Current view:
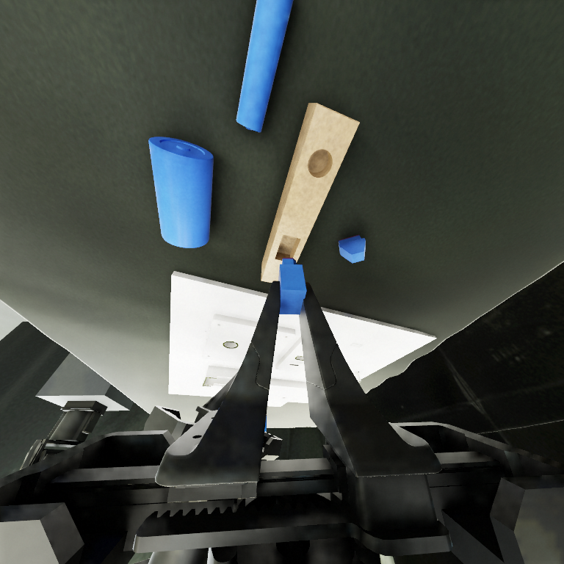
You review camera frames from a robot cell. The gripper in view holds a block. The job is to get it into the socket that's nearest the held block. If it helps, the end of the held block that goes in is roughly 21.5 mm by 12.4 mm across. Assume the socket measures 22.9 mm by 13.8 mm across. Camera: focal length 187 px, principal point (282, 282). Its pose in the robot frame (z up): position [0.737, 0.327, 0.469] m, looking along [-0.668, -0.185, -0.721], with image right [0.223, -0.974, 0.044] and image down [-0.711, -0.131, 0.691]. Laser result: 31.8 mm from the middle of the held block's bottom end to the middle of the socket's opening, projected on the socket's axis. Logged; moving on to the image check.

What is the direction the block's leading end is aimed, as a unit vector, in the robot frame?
[0.05, 0.01, -1.00]

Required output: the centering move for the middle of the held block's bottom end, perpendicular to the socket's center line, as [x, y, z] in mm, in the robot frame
[-7.0, -3.4, 0.0]

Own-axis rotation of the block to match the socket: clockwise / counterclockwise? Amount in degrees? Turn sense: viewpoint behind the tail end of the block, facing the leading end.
clockwise, 13 deg

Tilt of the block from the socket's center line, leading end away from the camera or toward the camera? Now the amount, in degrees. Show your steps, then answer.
Leading end at (288, 268)
20 mm back along its center line: (290, 293)
If it were straight, that would be at (290, 291)
The difference has a component of 1.4 px away from the camera
At about 1.25 px/mm, that's 1.4 / 1.25 = 1.1 mm
Its tail end leans asin(1.1 / 20) = 3° that way, so its leading end points toward the camera
Answer: toward, 3 deg

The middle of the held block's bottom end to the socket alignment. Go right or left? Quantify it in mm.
right, 0.9 mm

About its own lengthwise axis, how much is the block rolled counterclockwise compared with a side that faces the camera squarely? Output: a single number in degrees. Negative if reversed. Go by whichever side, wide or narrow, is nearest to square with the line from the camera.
-9

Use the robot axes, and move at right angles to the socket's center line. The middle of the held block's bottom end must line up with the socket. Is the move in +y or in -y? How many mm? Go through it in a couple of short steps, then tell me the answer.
Move right ≈ 0.9 mm, along [0.33, -0.94, 0.00]
Move away from the camera ≈ 7.7 mm, along [-0.94, -0.33, 0.00]
y: 0.9 × -0.94 + 7.7 × -0.33 = -3.4 mm
Answer: -y, 3.4 mm

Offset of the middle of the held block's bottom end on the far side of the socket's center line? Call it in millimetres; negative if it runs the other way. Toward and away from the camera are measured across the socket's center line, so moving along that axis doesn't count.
-7.7

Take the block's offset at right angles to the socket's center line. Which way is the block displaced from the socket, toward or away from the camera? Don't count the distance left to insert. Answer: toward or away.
toward
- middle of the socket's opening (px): (287, 249)
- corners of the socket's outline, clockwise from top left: (283, 234), (301, 238), (290, 262), (274, 259)
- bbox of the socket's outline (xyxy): [274, 234, 301, 262]
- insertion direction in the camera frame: [-0.04, -0.69, 0.72]
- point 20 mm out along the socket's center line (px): (289, 265)
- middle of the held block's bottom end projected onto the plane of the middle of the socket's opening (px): (285, 240)
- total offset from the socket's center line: 7.8 mm
